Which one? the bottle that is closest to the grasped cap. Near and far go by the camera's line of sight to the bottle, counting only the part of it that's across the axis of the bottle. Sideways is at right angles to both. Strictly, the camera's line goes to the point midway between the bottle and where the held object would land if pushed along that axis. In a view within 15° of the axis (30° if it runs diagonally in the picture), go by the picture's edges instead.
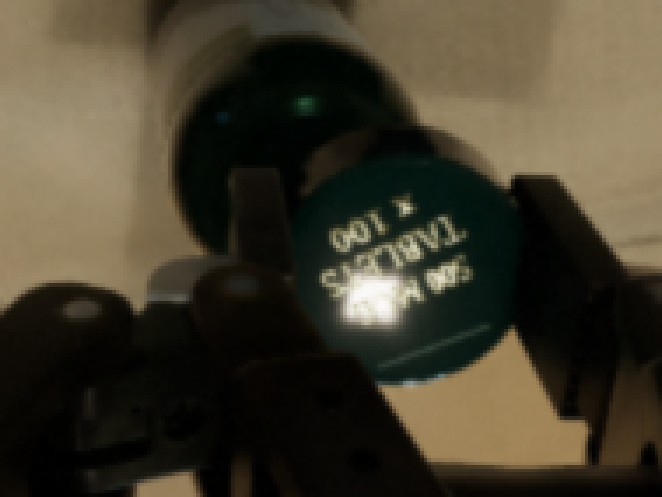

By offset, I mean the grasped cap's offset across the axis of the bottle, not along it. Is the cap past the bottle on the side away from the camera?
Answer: Yes
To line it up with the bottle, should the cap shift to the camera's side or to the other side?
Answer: the camera's side
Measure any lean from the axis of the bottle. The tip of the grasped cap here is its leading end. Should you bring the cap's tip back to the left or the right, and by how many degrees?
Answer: The left, 7.0°
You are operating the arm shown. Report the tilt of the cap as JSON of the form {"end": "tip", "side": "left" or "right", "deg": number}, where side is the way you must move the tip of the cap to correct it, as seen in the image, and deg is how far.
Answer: {"end": "tip", "side": "left", "deg": 7.0}
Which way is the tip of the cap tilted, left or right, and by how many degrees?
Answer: Right, 7.0 degrees
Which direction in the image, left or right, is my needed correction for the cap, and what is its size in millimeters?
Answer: Left, 8.5 mm
